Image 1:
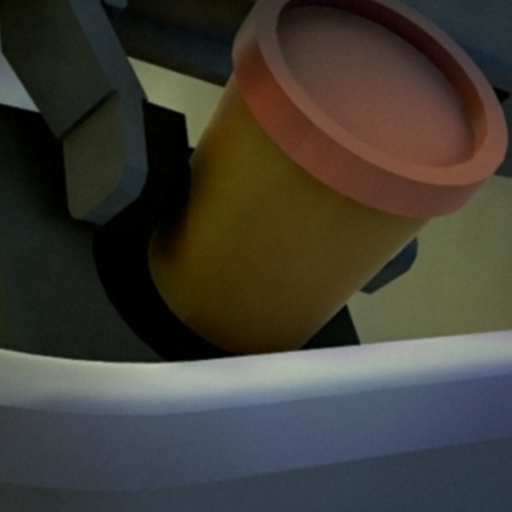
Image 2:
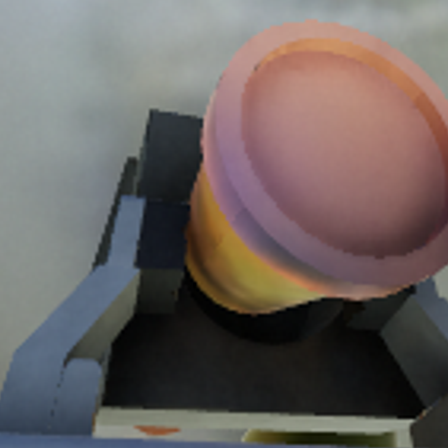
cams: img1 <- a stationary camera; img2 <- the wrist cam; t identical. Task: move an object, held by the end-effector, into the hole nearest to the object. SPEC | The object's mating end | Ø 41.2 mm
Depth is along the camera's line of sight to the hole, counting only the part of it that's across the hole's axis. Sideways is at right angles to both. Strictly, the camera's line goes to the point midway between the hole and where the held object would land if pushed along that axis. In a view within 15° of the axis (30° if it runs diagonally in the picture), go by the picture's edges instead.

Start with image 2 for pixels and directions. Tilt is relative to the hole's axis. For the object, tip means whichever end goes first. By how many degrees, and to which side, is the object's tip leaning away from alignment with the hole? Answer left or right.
3 degrees, left
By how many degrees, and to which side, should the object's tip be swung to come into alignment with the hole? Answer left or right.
3 degrees, right
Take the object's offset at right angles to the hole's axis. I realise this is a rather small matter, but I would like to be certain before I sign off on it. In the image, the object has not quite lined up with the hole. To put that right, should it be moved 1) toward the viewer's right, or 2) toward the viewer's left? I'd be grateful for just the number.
1
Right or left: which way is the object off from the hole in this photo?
It's off to the left.
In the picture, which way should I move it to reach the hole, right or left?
right
